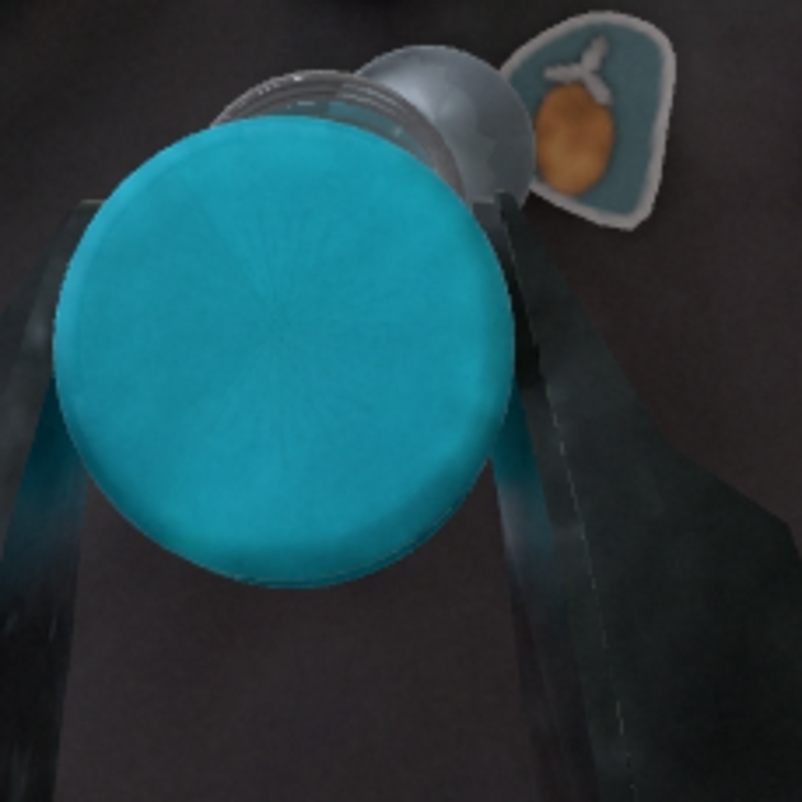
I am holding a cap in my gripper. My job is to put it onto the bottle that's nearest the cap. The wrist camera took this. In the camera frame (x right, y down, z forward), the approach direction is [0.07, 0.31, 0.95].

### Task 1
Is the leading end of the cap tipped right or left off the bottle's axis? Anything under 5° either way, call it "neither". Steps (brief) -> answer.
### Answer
Leading end at [290, 363]
10 mm back along its center line: [284, 345]
If it were straight, that would be at [284, 346]
The difference has a component of 0.4 px right
At about 14.5 px/mm, that's 0.4 / 14.5 = 0.0 mm
Its upper end leans asin(0.0 / 10) = 0° that way
Answer: neither
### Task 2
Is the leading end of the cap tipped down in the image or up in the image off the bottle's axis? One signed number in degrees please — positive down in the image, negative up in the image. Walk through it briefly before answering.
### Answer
Leading end at [290, 363]
10 mm back along its center line: [284, 345]
If it were straight, that would be at [284, 346]
The difference has a component of 1.2 px up in the image
At about 14.64 px/mm, that's 1.2 / 14.64 = 0.1 mm
Its upper end leans asin(0.1 / 10) = 1° that way, so its leading end points down in the image
Answer: 1
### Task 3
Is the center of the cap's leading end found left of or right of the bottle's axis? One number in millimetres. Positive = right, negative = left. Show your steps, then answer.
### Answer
Leading end at [290, 363], bottle at [320, 198]
Gap along the axis ≈ 9.0 mm
Pushed straight on, it lands at [295, 375]
Its miss has a component of 27.0 px left
Scale that way ≈ 11.59 px/mm
Offset = 27.0 / 11.59 = 2.3 mm
Answer: -2.3
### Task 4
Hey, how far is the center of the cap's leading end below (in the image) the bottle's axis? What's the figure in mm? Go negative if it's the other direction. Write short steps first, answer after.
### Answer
Leading end at [290, 363], bottle at [320, 198]
Gap along the axis ≈ 9.0 mm
Pushed straight on, it lands at [295, 375]
Its miss has a component of 176.8 px down in the image
Scale that way ≈ 11.5 px/mm
Offset = 176.8 / 11.5 = 15.4 mm
Answer: 15.4
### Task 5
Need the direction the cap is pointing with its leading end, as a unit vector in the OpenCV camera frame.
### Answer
[0.07, 0.31, 0.95]
